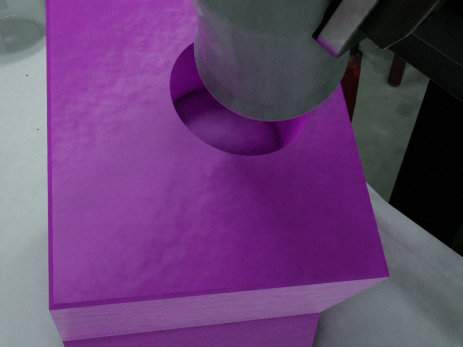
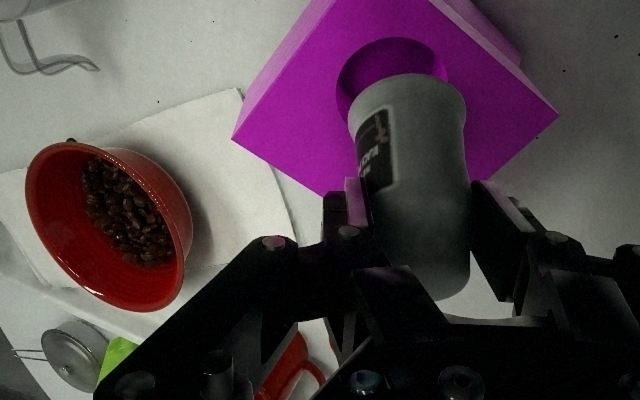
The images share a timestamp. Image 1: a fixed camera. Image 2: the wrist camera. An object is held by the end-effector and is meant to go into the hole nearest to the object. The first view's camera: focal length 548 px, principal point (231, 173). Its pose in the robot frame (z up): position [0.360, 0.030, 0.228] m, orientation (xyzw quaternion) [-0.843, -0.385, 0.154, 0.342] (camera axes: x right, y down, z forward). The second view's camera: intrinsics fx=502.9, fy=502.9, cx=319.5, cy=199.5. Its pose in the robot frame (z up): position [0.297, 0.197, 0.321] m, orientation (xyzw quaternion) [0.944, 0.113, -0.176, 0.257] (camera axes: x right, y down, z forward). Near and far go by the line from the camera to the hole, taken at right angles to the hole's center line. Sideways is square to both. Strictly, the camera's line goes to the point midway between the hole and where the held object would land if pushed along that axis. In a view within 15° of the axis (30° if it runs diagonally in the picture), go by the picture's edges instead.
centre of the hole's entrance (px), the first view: (241, 90)
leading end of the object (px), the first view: (271, 48)
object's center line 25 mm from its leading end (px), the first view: (273, 7)
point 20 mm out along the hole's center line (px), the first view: (257, 54)
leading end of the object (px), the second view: (405, 116)
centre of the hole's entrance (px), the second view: (391, 93)
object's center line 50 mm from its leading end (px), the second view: (416, 229)
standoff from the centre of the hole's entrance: 24.9 mm
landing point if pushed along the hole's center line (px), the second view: (398, 90)
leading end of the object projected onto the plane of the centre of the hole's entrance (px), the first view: (249, 94)
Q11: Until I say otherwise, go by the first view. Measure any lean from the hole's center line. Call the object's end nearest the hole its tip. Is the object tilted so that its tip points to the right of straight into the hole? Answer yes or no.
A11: yes
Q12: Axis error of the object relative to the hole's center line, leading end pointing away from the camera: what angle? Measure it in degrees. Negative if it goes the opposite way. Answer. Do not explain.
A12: 19
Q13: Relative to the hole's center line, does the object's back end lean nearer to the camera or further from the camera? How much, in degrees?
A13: nearer, 19°
